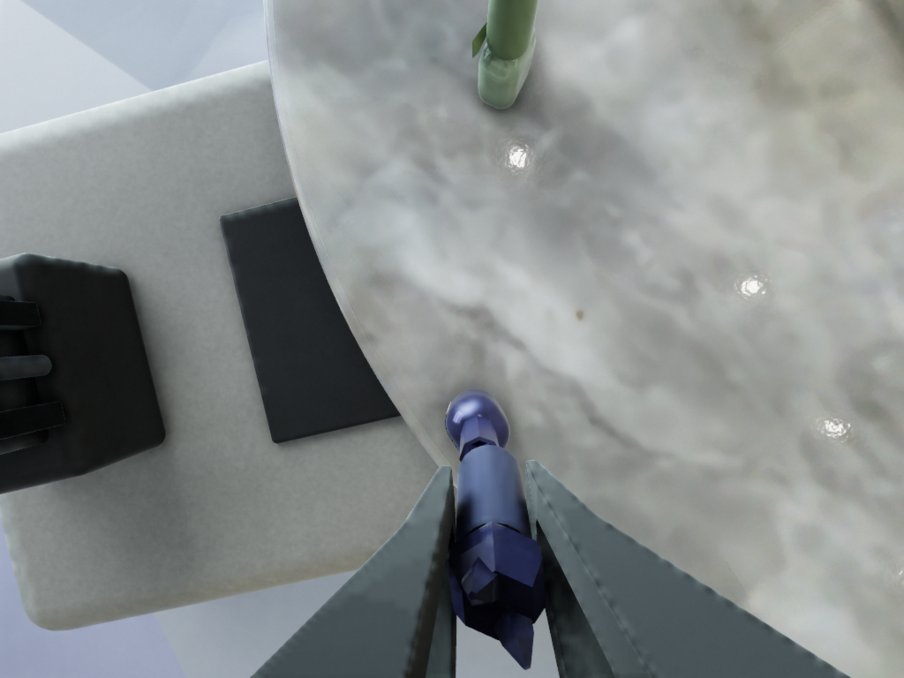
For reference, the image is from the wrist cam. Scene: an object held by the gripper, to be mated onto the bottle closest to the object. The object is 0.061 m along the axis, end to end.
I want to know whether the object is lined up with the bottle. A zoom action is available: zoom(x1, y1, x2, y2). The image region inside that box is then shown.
zoom(350, 390, 600, 640)
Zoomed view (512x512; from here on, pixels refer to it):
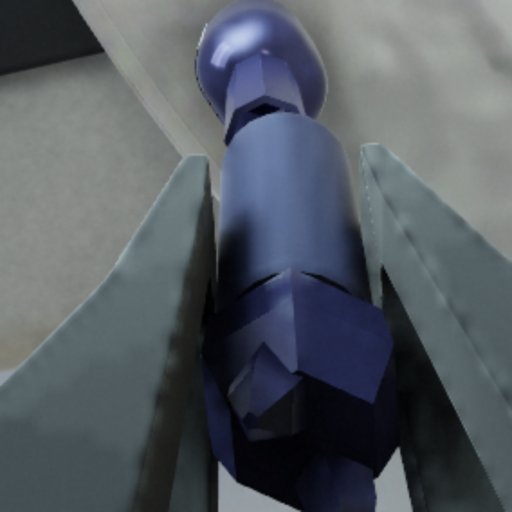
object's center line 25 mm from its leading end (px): [291, 263]
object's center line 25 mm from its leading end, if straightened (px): [293, 238]
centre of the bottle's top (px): [267, 138]
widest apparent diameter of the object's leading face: 128 px
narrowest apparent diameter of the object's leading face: 119 px
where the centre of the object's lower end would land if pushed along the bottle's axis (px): [281, 133]

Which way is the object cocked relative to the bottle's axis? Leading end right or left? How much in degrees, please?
right, 1°

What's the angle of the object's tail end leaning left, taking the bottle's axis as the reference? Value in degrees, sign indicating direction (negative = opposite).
1
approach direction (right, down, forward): [0.05, -0.03, 1.00]
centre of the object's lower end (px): [285, 172]
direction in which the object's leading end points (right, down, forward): [0.05, -0.16, 0.99]
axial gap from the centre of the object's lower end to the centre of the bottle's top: 20.8 mm

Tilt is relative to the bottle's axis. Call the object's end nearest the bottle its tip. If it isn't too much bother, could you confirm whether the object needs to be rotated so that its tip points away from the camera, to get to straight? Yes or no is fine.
Yes

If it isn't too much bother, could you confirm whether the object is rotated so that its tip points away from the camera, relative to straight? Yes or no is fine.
No

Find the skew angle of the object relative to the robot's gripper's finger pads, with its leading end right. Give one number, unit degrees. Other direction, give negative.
2
